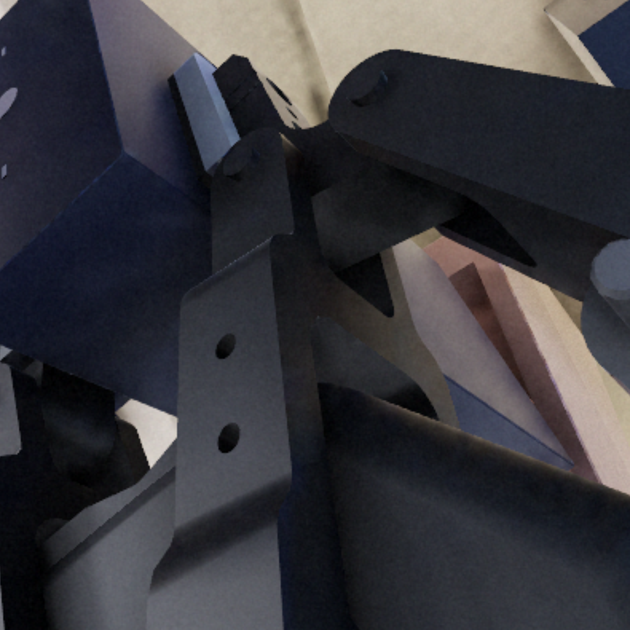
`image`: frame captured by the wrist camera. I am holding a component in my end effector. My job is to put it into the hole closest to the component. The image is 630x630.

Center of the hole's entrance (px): (458,389)
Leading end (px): (451,384)
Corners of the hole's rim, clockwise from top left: (380,318), (473,261), (570,491), (440,549)
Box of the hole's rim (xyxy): [380, 261, 570, 549]
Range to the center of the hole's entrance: 23.6 cm
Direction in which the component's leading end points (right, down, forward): [0.61, 0.49, 0.62]
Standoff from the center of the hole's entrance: 6.7 mm
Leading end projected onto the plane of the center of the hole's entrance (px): (463,393)
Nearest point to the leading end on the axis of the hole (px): (446,380)
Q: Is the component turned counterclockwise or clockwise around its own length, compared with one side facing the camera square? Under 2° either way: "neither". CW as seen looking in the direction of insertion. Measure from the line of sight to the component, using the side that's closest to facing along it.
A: Clockwise
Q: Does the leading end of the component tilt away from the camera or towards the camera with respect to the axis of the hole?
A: Away
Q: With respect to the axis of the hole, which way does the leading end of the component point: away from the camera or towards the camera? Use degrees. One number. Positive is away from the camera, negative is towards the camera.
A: 7
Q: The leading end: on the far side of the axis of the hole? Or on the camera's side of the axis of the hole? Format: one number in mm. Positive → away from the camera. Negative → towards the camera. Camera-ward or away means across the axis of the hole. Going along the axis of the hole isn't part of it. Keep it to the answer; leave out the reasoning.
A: -2.3
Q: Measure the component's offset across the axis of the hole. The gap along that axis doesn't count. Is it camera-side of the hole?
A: Yes.
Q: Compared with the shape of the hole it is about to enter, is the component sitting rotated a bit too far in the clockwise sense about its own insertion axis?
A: No
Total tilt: 8°
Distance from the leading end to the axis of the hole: 2.3 mm
